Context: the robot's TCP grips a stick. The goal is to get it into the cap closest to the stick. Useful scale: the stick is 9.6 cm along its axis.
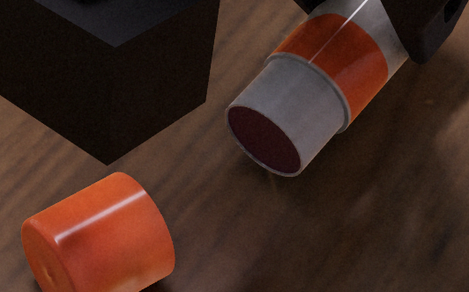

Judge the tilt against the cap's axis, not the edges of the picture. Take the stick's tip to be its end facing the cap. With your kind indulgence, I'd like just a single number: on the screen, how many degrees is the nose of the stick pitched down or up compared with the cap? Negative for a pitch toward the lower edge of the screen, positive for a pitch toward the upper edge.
-18°
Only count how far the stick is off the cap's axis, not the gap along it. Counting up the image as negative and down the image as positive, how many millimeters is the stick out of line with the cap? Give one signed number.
-3.7 mm
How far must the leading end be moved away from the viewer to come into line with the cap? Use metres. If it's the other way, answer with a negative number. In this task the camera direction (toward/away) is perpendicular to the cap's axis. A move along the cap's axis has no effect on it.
0.0046
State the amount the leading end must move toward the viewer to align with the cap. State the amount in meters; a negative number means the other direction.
-0.0046
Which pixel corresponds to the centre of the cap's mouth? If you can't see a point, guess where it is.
(140, 223)
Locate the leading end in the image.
(262, 141)
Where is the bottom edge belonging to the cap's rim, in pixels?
(166, 271)
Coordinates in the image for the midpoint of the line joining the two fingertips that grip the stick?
(382, 28)
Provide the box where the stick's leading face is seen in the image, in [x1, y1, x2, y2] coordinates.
[224, 104, 302, 177]
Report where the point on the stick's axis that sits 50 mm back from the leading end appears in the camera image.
(377, 16)
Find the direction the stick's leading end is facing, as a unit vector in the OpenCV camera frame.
[-0.65, 0.67, -0.36]
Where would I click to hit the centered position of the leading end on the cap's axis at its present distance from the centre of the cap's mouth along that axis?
(261, 158)
